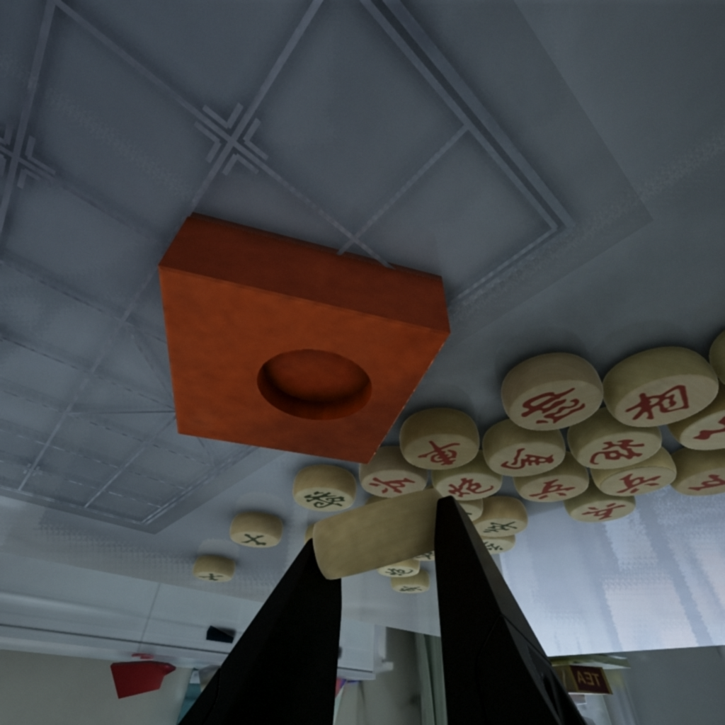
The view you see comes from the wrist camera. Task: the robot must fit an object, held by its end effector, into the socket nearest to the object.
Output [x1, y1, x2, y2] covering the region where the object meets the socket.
[160, 270, 540, 650]
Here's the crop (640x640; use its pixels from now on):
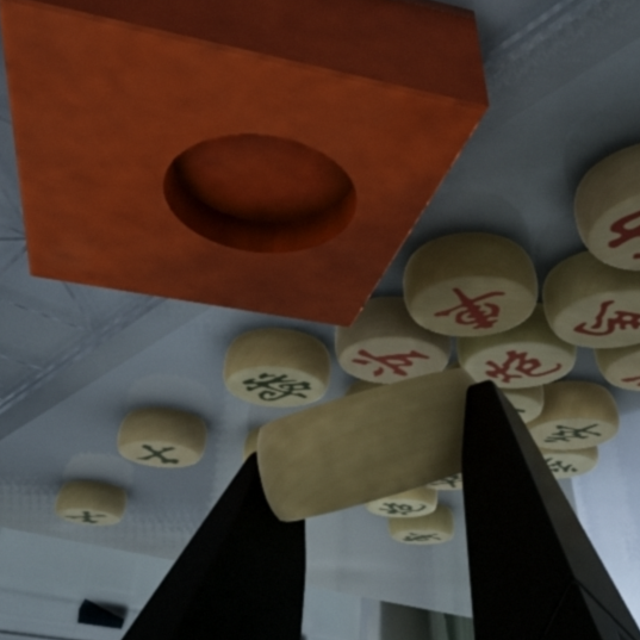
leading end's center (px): [363, 398]
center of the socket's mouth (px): [260, 199]
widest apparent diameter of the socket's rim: 195 px
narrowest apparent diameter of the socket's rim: 117 px
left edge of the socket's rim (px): [163, 193]
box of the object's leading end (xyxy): [255, 366, 468, 429]
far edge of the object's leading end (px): [346, 409]
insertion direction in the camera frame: [0.03, -0.75, 0.66]
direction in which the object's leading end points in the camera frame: [-0.26, -0.89, 0.38]
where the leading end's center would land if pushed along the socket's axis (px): [365, 211]
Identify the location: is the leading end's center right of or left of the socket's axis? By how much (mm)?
20.4 mm right
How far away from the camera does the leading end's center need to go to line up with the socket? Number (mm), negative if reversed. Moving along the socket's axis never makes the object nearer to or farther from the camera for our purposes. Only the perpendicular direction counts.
-1.6
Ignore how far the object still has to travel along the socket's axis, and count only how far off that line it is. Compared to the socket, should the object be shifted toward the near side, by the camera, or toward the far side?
Toward the near side, 1.6 mm.
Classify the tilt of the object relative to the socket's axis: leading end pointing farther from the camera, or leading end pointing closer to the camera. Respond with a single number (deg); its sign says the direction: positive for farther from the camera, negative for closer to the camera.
-17
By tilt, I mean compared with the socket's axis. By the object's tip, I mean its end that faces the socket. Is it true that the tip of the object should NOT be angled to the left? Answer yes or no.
yes
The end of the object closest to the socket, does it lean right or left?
It leans left.
